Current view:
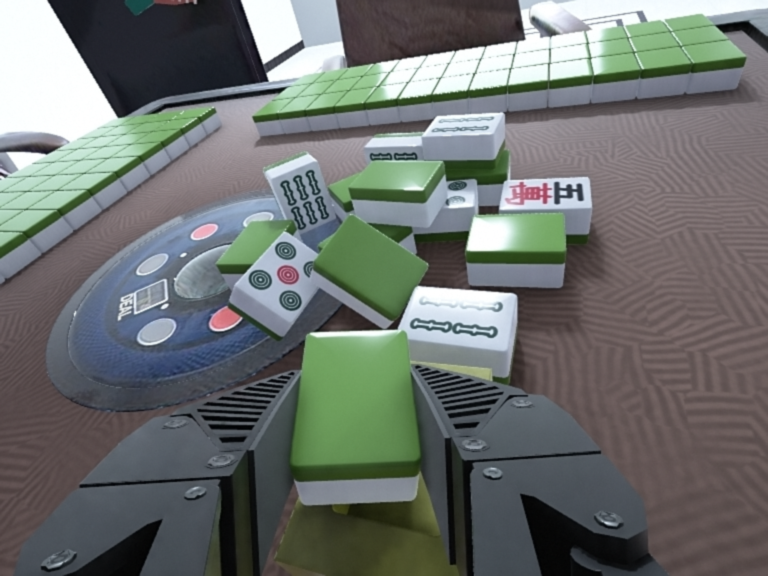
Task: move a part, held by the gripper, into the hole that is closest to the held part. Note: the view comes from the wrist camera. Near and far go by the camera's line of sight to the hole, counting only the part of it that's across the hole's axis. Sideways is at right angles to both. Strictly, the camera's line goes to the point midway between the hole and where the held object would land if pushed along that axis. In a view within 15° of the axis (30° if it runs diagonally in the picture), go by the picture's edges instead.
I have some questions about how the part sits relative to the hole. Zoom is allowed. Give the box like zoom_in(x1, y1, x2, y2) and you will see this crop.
zoom_in(170, 226, 520, 576)
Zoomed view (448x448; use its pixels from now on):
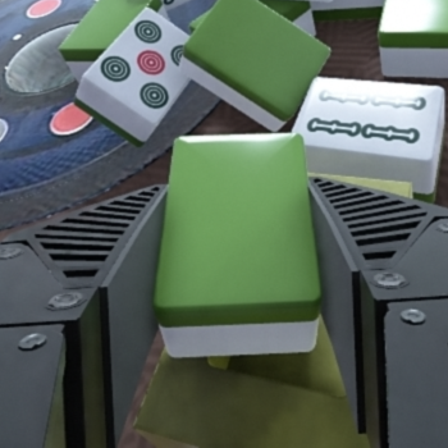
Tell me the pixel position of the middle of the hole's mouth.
(298, 282)
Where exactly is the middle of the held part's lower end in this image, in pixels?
(242, 261)
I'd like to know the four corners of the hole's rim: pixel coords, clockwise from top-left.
(262, 197), (378, 211), (348, 398), (204, 364)
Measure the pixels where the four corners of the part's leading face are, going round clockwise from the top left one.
(184, 190), (299, 186), (316, 353), (166, 360)
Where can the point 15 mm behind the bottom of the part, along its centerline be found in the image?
(239, 230)
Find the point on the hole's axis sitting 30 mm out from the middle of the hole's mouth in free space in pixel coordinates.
(275, 220)
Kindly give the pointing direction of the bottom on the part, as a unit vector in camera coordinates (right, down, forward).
[0.00, 0.76, 0.65]
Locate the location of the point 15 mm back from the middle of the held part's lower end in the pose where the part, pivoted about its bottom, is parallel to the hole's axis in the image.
(227, 231)
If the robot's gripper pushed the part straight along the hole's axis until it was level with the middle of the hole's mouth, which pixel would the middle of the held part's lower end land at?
(248, 274)
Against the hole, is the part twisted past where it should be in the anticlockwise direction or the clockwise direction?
anticlockwise
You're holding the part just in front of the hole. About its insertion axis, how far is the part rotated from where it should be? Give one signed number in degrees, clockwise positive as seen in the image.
-18°
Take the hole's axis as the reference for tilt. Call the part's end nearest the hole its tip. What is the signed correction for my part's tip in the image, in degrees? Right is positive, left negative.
11°
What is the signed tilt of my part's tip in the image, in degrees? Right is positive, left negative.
-11°
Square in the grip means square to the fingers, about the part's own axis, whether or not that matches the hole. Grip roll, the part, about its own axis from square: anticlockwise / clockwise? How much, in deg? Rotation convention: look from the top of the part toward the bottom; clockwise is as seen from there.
clockwise, 1 degree
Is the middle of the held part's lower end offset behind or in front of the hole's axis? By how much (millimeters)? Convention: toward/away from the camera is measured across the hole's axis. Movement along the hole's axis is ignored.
behind, 8.7 mm
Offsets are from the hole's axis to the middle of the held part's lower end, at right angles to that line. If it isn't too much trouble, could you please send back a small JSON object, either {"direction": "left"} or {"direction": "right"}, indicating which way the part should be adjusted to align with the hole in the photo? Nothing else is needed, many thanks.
{"direction": "right"}
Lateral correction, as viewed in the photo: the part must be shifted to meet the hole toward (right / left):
Right
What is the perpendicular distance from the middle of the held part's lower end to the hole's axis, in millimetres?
14.7 mm
